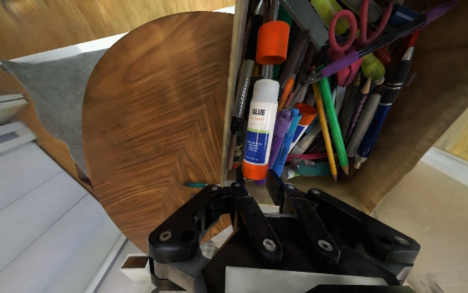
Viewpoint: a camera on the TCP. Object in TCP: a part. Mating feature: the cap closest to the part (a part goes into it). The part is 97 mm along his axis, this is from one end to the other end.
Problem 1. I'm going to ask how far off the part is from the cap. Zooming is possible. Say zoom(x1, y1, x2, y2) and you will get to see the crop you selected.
zoom(220, 30, 380, 190)
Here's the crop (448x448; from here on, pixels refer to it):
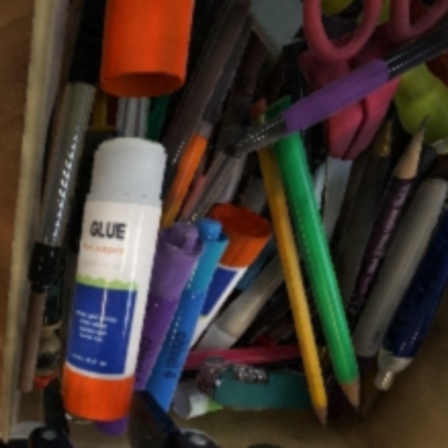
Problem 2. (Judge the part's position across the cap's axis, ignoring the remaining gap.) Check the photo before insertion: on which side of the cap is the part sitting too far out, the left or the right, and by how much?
The left, 1.6 mm
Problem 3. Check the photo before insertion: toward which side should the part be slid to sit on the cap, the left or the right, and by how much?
The right, 1.6 mm
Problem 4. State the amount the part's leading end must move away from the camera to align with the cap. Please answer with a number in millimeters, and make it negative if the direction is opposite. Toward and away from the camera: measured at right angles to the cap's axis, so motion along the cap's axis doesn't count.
+2.5
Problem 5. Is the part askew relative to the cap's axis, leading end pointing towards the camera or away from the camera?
Away
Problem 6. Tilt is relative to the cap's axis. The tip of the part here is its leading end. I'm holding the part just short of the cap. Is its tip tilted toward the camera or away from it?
Away from the camera.
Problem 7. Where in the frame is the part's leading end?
(131, 145)
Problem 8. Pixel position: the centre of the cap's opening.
(141, 85)
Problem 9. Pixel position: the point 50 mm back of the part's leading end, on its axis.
(113, 290)
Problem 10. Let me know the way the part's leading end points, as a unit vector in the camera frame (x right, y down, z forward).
[0.09, -0.98, -0.20]
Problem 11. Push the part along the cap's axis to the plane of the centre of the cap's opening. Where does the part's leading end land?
(136, 83)
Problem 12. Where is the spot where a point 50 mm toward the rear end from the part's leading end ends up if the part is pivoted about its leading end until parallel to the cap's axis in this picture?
(120, 290)
